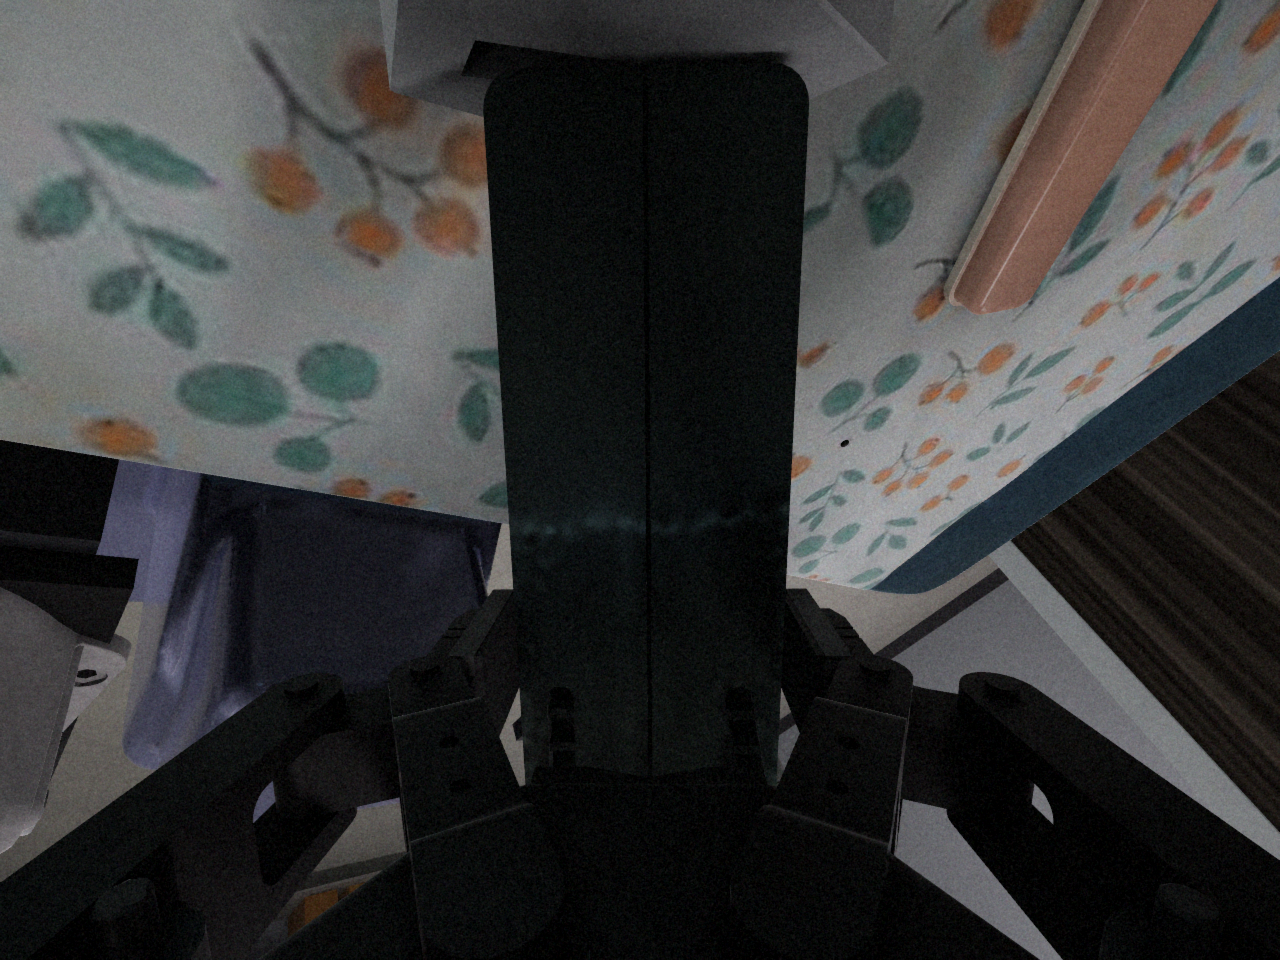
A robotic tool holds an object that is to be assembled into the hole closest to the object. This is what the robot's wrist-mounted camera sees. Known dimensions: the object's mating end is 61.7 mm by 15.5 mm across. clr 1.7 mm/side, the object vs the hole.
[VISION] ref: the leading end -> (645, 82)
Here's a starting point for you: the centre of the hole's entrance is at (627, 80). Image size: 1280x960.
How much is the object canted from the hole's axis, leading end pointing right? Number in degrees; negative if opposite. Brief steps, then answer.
Leading end at (645, 82)
50 mm back along its center line: (647, 340)
If it were straight, that would be at (647, 339)
The difference has a component of 0.1 px left
At about 4.53 px/mm, that's 0.1 / 4.53 = 0.0 mm
Its tail end leans asin(0.0 / 50) = 0° that way
Final answer: 0

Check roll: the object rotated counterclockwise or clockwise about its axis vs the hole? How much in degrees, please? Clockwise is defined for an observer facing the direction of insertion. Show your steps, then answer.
Across its leading end, its midline runs from (505, 85) to (787, 79)
Matched to the hole, that would run from (503, 59) to (763, 102)
So it's rolled about 25° counterclockwise
Final answer: 25° counterclockwise

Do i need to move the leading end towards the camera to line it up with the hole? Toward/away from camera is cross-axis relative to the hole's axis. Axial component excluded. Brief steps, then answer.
Leading end at (645, 82), hole at (627, 80)
Gap along the axis ≈ 2.6 mm
Pushed straight in, it lands at (645, 67)
Its miss has a component of 12.3 px towards the camera
Scale that way ≈ 1.72 px/mm
Offset = 12.3 / 1.72 = 7.2 mm
Final answer: No

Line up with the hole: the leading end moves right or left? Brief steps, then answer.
Leading end at (645, 82), hole at (627, 80)
Gap along the axis ≈ 2.6 mm
Pushed straight in, it lands at (645, 67)
Its miss has a component of 18.3 px right
Scale that way ≈ 4.91 px/mm
Offset = 18.3 / 4.91 = 3.7 mm
Final answer: Left
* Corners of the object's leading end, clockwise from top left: (495, 68), (796, 62), (779, 95), (514, 100)
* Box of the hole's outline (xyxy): [460, 40, 783, 109]
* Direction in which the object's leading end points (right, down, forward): [-0.01, -0.97, -0.23]
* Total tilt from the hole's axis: 4°
